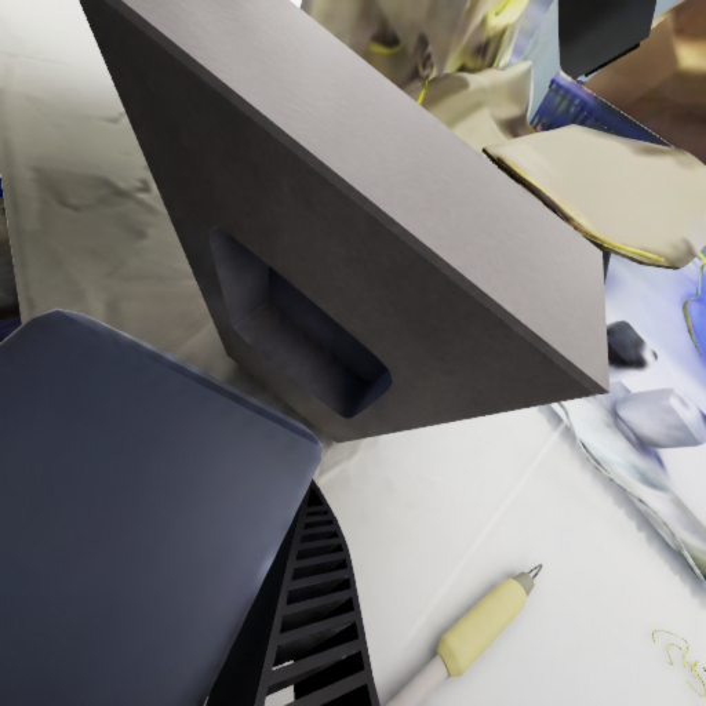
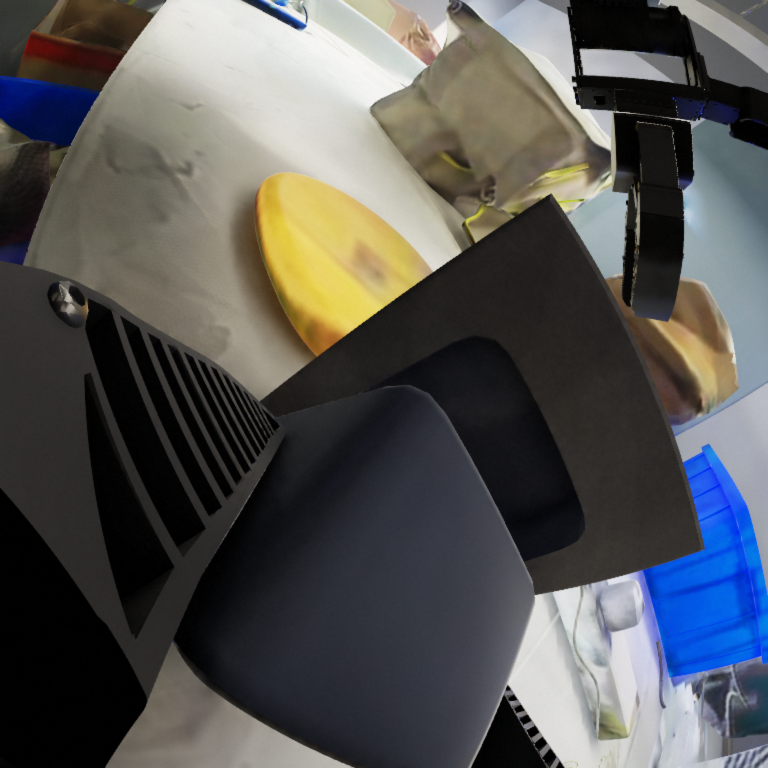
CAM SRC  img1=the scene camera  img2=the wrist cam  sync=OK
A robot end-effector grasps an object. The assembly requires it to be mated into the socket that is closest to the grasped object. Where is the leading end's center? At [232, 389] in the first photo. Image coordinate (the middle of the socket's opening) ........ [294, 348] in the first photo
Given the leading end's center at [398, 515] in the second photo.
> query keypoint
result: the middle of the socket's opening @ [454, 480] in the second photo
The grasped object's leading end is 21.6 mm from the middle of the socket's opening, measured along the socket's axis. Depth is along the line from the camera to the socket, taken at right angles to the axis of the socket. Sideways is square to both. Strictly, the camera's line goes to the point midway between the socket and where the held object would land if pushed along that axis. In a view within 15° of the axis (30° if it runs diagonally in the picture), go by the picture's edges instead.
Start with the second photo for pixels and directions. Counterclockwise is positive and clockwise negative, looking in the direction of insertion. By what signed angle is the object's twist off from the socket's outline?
-7°

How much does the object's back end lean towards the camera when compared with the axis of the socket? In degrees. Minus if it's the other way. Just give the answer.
-14

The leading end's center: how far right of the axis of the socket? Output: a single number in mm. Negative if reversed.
-6.0

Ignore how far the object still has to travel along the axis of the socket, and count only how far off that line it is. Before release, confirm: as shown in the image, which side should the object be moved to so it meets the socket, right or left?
Right

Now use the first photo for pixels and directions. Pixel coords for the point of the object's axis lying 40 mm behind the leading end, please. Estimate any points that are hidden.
[129, 534]

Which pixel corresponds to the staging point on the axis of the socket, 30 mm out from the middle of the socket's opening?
[221, 421]

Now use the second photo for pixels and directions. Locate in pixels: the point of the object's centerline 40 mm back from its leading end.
[287, 666]

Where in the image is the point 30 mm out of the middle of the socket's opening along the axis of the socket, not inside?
[402, 555]

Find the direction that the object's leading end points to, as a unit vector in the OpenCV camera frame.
[0.51, -0.53, 0.68]

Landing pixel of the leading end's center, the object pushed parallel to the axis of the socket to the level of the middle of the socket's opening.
[435, 467]

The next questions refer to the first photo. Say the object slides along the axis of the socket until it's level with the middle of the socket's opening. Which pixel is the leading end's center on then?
[282, 342]

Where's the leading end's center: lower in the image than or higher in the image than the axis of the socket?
higher

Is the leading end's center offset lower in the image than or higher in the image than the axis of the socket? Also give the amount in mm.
higher, 4.4 mm
